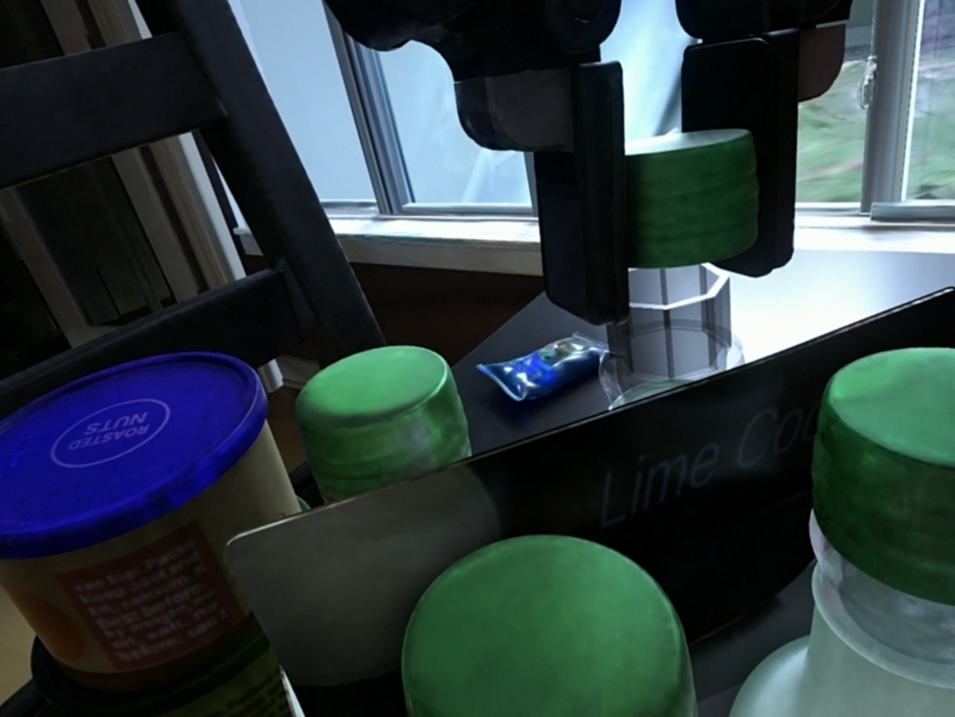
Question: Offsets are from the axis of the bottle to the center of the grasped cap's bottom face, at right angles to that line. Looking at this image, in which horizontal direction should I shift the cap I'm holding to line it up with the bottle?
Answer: To the left.

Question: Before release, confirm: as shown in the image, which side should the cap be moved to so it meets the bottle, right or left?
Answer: Left

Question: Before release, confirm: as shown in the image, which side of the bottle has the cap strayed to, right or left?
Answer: Right

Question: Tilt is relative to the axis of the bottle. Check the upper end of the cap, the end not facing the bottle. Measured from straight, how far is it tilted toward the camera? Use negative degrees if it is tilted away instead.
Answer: -7°
